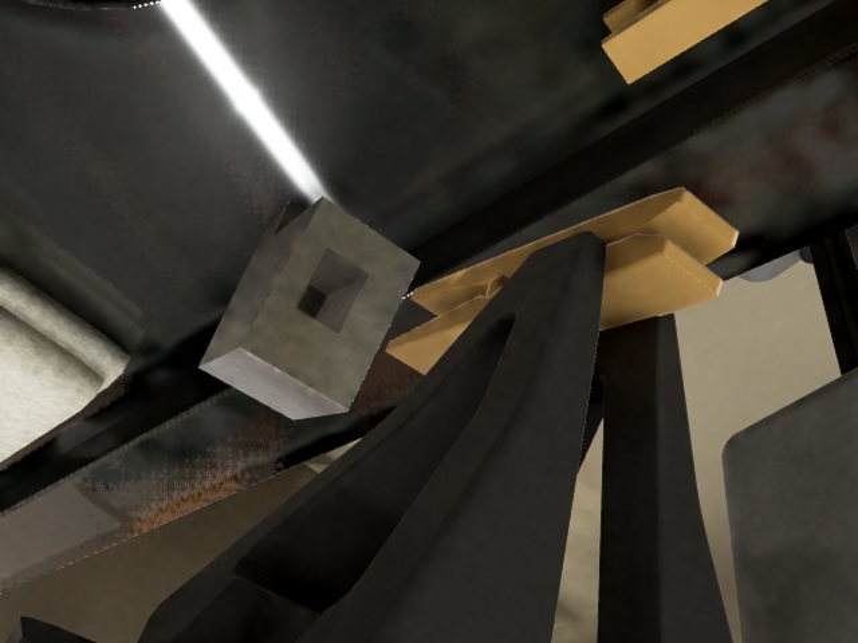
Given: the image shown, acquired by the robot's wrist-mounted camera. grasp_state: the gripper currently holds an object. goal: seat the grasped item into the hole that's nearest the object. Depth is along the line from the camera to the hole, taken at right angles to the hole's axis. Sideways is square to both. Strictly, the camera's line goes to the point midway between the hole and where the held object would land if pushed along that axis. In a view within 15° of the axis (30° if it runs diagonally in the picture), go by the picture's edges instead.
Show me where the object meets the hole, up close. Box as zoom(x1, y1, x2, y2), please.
zoom(250, 200, 540, 490)
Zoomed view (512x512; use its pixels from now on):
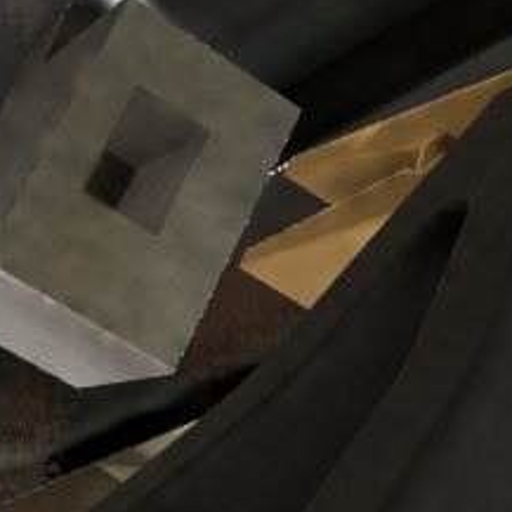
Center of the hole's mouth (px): [147, 160]
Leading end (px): [300, 233]
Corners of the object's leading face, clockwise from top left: [290, 158], [359, 202], [310, 310], [238, 266]
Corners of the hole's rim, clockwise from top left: [137, 84], [211, 131], [157, 236], [80, 190]
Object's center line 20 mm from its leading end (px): [384, 206]
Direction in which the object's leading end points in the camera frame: [-0.45, 0.15, 0.88]
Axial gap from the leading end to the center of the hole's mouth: 16 mm
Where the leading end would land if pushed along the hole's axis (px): [243, 251]
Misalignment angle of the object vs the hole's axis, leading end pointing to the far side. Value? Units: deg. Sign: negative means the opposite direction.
0.3
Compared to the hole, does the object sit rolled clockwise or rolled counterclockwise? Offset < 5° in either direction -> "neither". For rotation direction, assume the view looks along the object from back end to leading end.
neither
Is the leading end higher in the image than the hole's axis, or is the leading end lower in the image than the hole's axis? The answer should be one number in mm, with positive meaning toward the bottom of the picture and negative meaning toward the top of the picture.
15
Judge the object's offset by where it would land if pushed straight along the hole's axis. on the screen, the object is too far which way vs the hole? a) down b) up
a
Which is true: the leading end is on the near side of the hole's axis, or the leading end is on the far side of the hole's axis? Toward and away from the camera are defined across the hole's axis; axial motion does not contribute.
Far side
